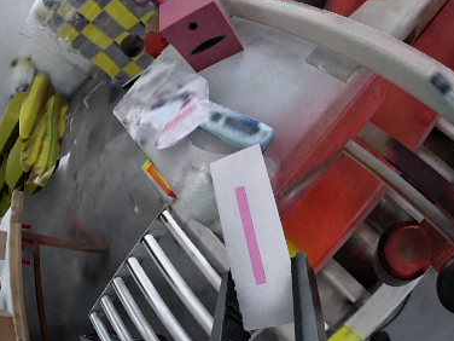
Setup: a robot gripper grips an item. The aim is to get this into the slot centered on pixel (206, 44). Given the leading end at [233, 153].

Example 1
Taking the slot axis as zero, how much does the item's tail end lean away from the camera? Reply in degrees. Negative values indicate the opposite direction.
1
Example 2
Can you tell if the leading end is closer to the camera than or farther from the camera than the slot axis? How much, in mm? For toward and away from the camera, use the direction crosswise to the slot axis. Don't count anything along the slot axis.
closer, 9.2 mm
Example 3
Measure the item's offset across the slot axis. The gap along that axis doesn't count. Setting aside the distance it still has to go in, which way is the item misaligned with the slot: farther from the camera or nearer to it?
Nearer
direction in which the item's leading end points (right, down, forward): [-0.22, -0.93, 0.29]
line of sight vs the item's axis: 61°
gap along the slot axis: 114.7 mm
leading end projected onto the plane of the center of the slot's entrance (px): [204, 36]
